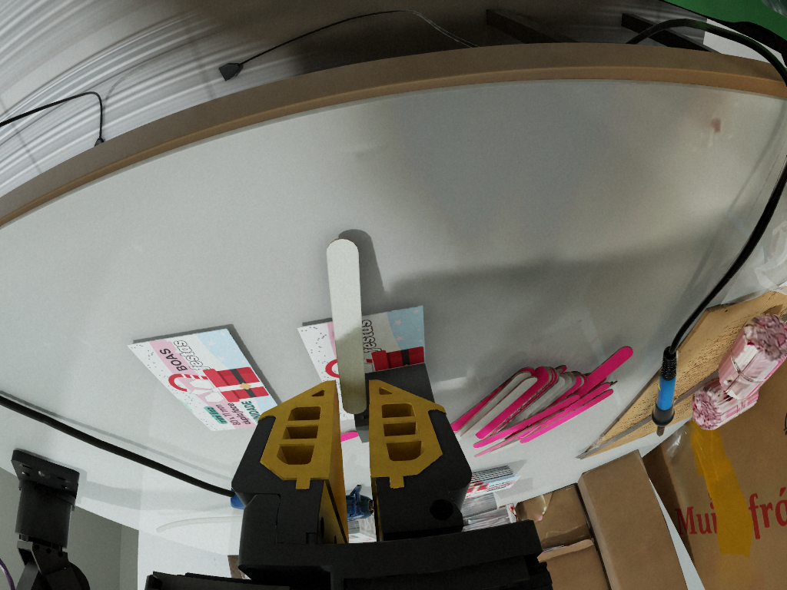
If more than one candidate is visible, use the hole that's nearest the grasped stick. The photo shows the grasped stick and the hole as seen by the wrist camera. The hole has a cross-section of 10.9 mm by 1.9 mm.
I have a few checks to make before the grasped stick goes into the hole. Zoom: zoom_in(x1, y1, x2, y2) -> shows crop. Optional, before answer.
zoom_in(300, 340, 410, 450)
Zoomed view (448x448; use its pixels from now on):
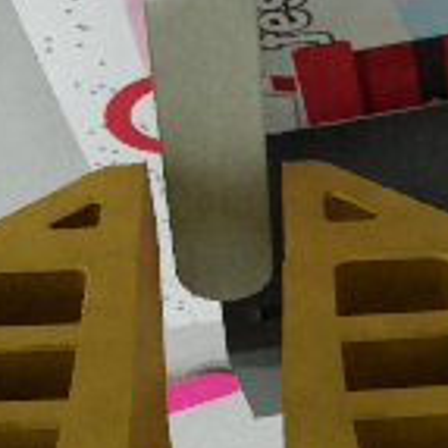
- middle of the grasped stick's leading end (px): (227, 297)
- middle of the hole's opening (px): (307, 305)
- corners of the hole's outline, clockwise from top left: (256, 306), (355, 288), (358, 303), (259, 321)
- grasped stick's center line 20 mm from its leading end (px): (214, 165)
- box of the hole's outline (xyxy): [256, 288, 358, 321]
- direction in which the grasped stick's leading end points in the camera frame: [0.00, 0.84, 0.55]
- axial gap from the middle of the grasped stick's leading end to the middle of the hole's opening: 5 mm
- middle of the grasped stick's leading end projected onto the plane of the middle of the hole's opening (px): (235, 318)

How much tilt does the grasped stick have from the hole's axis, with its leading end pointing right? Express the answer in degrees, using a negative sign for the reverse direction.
-10

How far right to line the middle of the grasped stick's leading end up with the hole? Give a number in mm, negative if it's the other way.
8

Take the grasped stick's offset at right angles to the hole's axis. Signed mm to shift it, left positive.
-8 mm

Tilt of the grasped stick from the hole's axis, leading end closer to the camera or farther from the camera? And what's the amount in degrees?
13° closer

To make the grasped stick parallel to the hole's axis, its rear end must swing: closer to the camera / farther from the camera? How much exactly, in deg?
13° closer

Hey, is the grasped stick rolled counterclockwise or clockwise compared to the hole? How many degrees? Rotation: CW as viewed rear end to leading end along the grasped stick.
2° clockwise
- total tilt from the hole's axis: 16°
